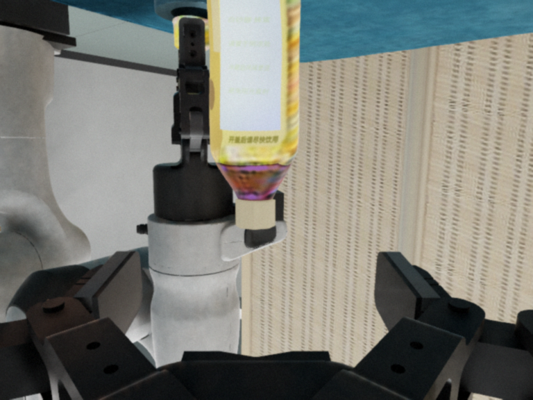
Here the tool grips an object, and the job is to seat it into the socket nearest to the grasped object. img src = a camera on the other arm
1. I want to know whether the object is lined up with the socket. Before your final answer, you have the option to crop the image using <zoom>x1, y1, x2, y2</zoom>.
<zoom>160, 0, 260, 100</zoom>
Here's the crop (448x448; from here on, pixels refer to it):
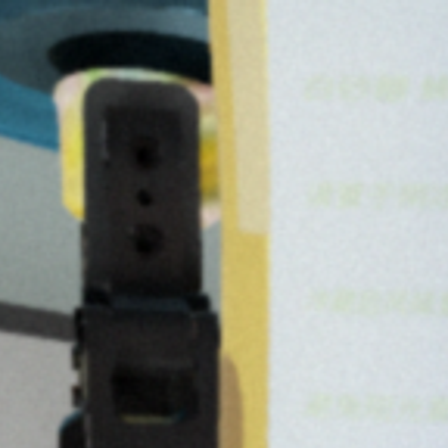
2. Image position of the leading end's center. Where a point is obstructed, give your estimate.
[140, 94]
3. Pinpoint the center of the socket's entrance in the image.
[147, 63]
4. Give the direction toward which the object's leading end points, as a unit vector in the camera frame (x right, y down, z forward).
[-0.01, -0.99, -0.14]
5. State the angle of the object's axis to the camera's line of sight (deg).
74.6°
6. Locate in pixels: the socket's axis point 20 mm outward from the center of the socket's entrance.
[149, 169]
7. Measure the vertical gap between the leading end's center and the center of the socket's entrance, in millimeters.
3.8 mm
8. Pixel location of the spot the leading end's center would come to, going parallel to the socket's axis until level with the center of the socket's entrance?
[140, 74]
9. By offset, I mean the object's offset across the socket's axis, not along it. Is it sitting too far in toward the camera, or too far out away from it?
Too far out away from it
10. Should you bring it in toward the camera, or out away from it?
In toward the camera
